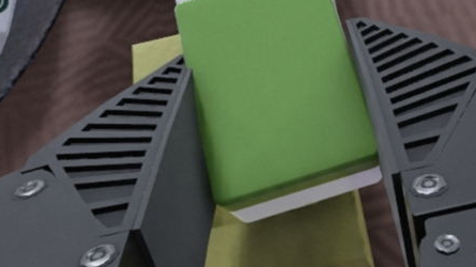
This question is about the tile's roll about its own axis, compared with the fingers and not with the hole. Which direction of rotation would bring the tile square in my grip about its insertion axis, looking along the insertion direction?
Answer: Clockwise
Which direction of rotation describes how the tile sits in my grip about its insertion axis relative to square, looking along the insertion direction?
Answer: Counterclockwise
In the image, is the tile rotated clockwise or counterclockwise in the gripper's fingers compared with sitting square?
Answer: counterclockwise
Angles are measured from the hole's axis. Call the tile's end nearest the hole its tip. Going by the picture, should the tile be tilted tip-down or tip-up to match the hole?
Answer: tip-down
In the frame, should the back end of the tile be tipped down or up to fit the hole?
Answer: up
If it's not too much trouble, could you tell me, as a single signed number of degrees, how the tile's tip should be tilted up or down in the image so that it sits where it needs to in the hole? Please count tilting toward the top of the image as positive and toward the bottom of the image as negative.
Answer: -5°
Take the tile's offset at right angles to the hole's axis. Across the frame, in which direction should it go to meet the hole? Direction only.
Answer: left
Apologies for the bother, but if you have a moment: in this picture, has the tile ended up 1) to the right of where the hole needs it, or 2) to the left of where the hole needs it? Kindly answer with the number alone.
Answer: 1
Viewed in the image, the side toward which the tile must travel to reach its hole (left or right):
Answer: Left
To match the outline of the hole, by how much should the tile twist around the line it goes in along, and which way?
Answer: Clockwise, 5°.
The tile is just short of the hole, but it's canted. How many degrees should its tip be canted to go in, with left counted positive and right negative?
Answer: -3°
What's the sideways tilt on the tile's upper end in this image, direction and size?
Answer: Right, 3°
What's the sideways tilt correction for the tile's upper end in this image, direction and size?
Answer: Left, 3°
